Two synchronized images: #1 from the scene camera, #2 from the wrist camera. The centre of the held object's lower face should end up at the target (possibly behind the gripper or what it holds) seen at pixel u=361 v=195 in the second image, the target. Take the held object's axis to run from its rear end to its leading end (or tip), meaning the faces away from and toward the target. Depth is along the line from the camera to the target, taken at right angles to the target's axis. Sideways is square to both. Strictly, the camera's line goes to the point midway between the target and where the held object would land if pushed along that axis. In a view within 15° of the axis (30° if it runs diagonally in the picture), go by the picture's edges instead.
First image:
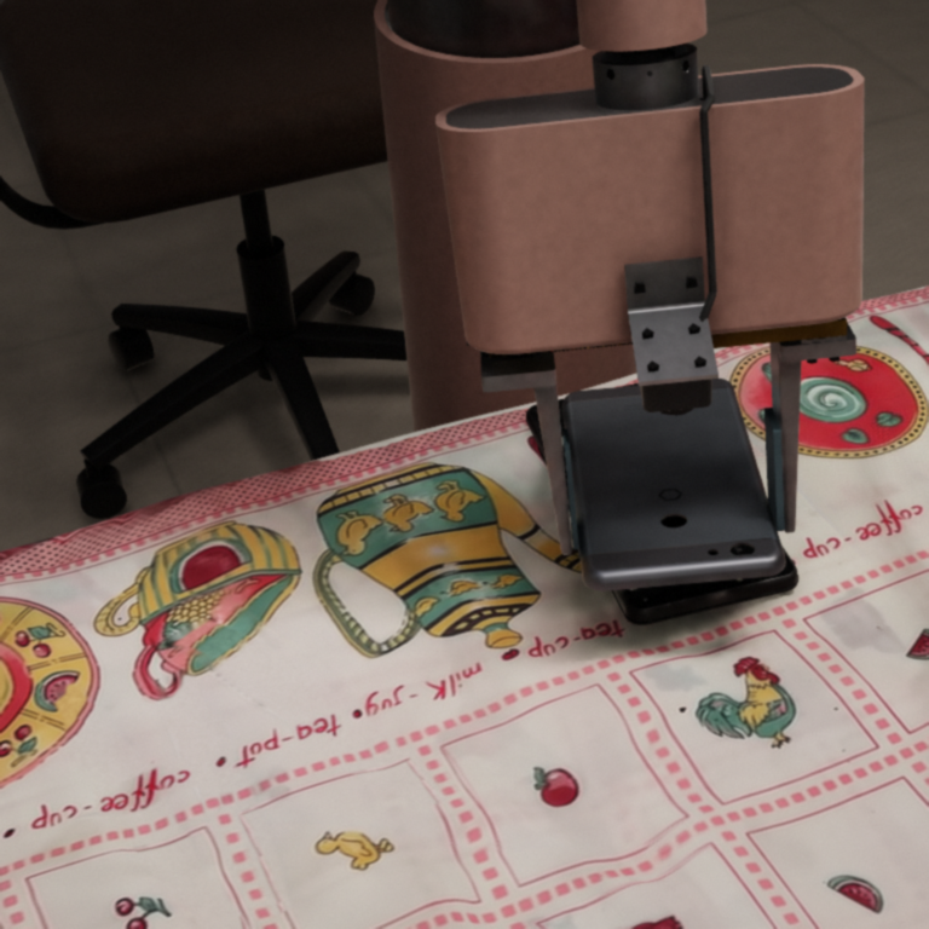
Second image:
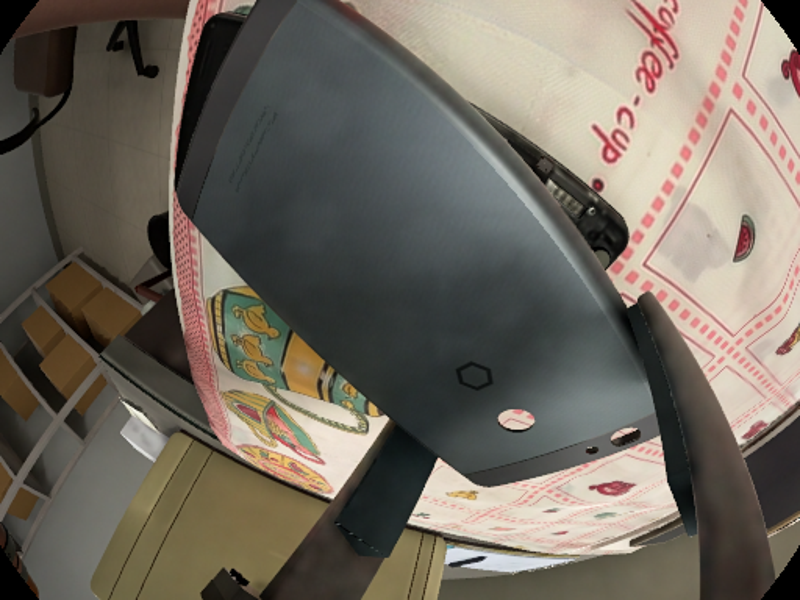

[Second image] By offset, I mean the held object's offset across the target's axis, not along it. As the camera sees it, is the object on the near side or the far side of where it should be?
the far side
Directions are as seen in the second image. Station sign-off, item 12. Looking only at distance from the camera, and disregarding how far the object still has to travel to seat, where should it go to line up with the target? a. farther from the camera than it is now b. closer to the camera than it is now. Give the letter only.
b
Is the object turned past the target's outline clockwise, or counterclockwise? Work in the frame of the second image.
clockwise
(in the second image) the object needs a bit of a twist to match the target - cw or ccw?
ccw
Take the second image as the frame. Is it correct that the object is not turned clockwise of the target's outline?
No
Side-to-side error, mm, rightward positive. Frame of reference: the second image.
25.8 mm
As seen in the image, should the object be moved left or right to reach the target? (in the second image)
Left
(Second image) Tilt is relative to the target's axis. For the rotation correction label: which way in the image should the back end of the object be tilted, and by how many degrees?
Right, 8°
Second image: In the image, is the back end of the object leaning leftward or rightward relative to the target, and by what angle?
Leftward, 8°
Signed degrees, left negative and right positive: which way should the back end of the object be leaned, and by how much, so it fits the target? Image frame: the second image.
+8°
